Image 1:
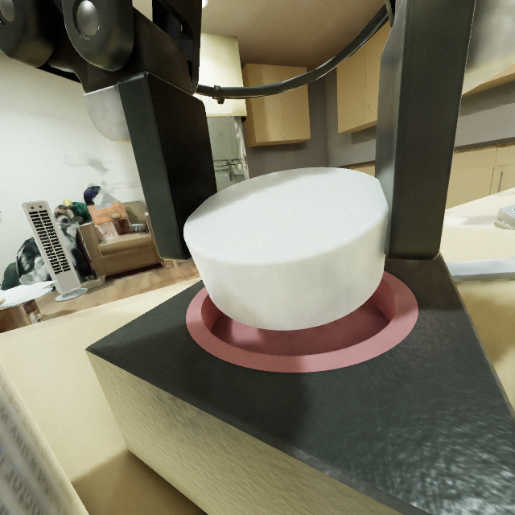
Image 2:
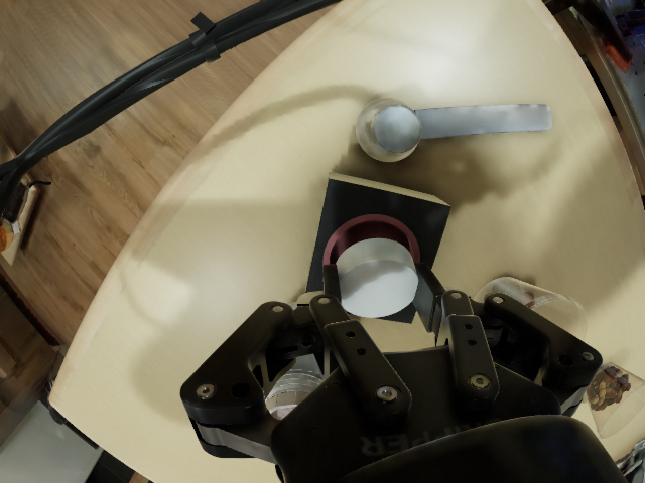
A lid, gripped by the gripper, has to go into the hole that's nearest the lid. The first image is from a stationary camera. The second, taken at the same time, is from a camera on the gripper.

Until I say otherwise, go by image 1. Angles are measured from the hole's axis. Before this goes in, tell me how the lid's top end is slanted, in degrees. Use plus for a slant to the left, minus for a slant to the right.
+3°

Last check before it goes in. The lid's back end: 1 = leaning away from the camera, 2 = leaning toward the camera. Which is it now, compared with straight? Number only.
2

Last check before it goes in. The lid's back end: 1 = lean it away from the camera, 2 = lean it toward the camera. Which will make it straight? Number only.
1
